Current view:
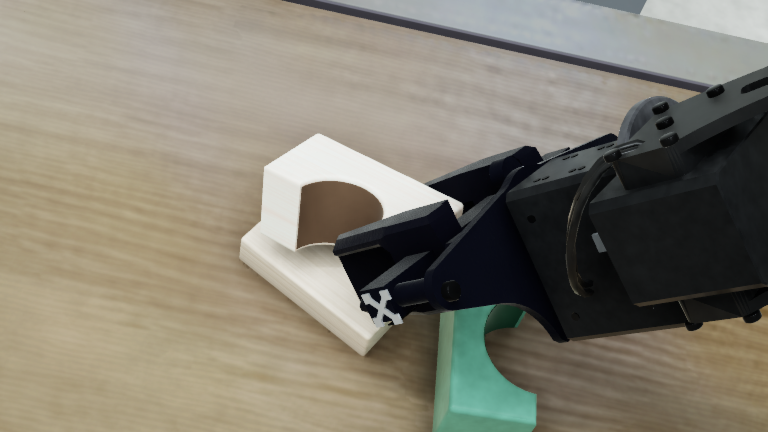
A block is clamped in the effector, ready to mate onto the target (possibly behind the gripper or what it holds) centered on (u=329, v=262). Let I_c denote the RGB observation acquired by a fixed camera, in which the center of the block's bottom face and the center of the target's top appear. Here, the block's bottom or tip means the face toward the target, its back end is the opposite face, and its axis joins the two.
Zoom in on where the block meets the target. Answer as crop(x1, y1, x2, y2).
crop(190, 40, 580, 430)
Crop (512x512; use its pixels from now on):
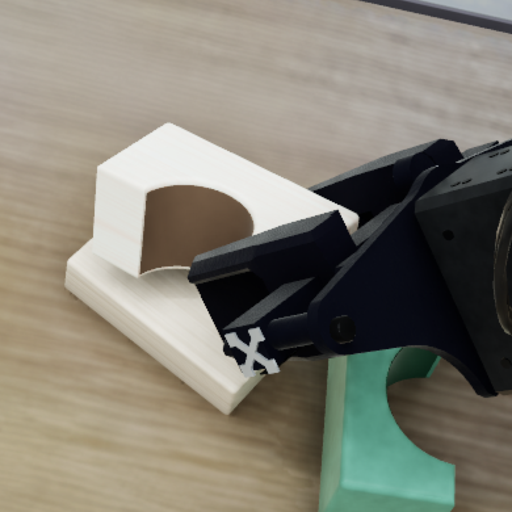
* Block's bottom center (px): (217, 280)
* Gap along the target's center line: 13 mm
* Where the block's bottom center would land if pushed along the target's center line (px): (210, 305)
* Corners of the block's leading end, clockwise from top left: (92, 255), (159, 208), (344, 304), (282, 360)
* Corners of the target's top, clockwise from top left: (64, 260), (133, 197), (300, 324), (235, 394)
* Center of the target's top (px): (182, 292)

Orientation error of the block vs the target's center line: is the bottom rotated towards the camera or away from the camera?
Towards

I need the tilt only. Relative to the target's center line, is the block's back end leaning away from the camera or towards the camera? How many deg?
18 deg away

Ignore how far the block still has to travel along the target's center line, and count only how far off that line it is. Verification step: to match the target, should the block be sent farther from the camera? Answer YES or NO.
YES

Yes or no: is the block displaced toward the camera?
Yes
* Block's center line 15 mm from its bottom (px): (223, 233)

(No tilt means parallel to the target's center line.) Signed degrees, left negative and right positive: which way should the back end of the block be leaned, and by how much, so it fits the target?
+6°

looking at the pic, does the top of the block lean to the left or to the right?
left
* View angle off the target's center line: 32 deg
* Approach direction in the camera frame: [-0.17, 0.55, 0.82]

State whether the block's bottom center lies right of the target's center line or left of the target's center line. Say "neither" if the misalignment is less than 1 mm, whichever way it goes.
Right

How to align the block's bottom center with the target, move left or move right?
Left

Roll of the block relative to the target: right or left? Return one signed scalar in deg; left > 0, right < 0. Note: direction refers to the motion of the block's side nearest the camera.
0
